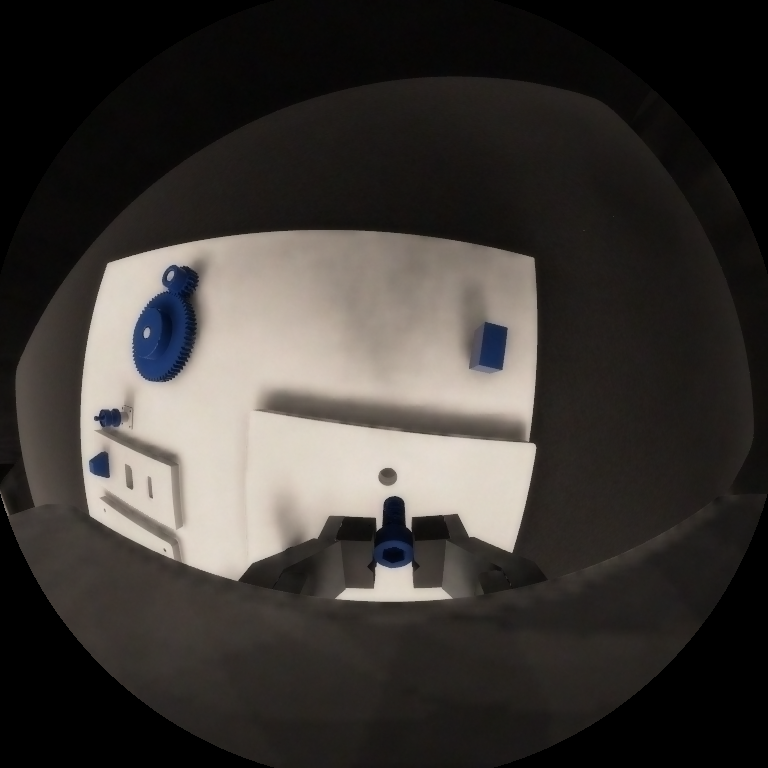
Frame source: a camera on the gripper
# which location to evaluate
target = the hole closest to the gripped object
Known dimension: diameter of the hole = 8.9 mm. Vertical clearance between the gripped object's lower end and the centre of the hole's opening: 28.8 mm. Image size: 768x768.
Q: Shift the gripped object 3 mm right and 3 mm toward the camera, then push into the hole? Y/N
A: No. That move goes the wrong way. Swing the gripped object's back end 13° toward the camera, pivoting on its leading end. Move the gripped object 3 mm left and 3 mm toward the camera. Then slide it straight in.
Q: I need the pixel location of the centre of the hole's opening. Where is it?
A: x=387, y=476
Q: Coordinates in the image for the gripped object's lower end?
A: x=394, y=503
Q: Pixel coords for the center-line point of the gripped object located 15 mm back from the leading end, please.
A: x=394, y=528
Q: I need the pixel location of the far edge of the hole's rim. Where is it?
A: x=387, y=485
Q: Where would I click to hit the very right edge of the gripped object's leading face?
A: x=404, y=504
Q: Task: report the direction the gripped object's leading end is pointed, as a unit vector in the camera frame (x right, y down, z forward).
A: [0.03, -0.17, 0.99]
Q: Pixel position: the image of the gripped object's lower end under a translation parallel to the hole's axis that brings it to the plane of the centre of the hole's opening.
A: x=394, y=482
